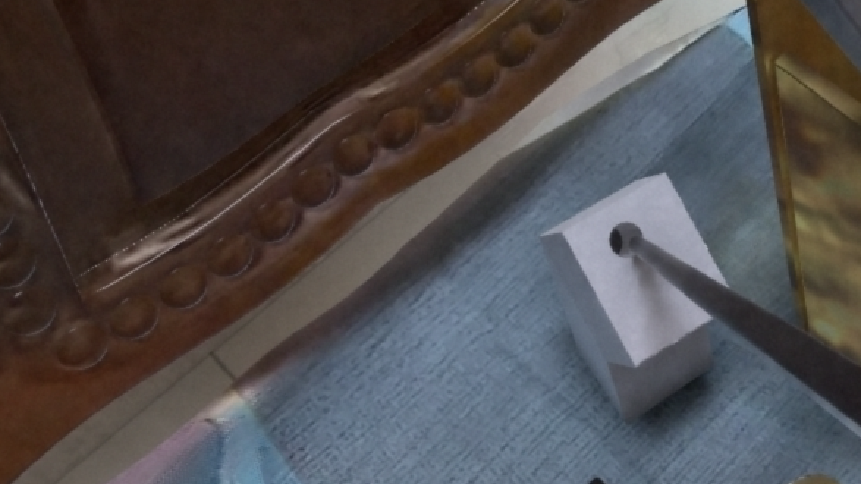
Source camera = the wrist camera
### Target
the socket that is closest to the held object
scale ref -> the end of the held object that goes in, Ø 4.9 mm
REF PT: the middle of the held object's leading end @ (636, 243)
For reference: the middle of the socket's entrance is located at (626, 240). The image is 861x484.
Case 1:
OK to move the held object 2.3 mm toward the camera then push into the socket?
Not yet. Swing the held object's back end 8° up in the image and 6° away from the camera, pivoting on its leading end. Then make that move, and push it straight in.
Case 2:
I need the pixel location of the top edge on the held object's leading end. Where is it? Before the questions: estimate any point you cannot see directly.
(635, 235)
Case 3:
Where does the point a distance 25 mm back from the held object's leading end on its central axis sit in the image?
(655, 256)
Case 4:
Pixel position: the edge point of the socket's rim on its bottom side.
(628, 258)
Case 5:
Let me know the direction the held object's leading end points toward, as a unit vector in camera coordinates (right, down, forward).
[-0.17, 0.01, 0.98]
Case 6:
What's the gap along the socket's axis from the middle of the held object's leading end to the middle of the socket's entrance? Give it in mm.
Unclear when looking along the axis: about 0 to 16 mm. A side view would help.
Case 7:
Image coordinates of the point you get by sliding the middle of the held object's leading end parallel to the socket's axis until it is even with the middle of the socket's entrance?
(635, 244)
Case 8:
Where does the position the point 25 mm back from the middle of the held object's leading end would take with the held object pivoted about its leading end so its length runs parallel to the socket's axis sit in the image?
(664, 240)
